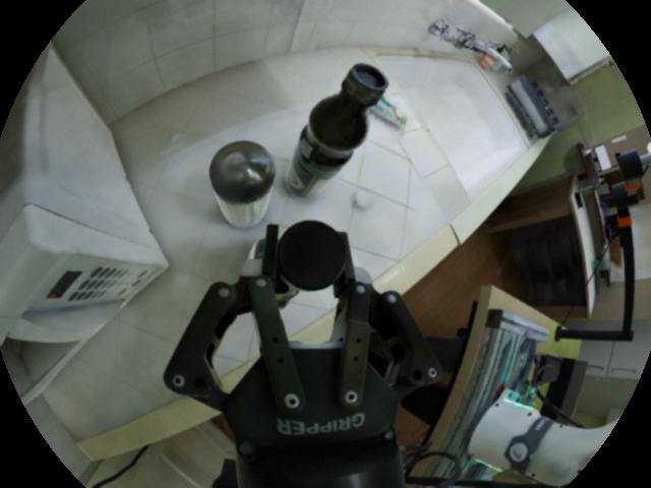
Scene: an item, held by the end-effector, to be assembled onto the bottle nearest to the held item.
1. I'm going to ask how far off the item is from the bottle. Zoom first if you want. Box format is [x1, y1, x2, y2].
[240, 200, 360, 320]
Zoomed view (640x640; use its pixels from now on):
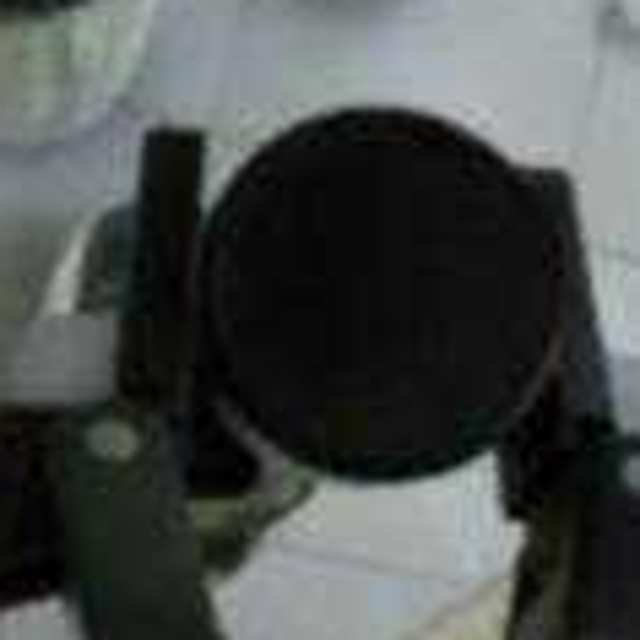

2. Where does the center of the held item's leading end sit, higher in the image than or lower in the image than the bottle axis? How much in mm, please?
9 mm higher

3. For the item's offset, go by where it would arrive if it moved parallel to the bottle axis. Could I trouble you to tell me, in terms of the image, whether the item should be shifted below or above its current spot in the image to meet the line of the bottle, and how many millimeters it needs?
Below, 9 mm

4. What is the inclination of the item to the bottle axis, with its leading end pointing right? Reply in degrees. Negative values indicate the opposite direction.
2

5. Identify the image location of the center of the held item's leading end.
x=360, y=308

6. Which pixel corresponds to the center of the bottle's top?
x=217, y=390

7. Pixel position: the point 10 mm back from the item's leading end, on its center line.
x=377, y=297

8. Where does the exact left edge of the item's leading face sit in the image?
x=180, y=303

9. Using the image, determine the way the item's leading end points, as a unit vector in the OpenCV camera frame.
[-0.26, 0.18, 0.95]

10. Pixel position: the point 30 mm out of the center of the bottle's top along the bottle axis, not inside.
x=247, y=386

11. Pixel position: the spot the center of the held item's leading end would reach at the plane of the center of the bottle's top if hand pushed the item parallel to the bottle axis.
x=311, y=325

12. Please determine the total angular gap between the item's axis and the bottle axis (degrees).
3
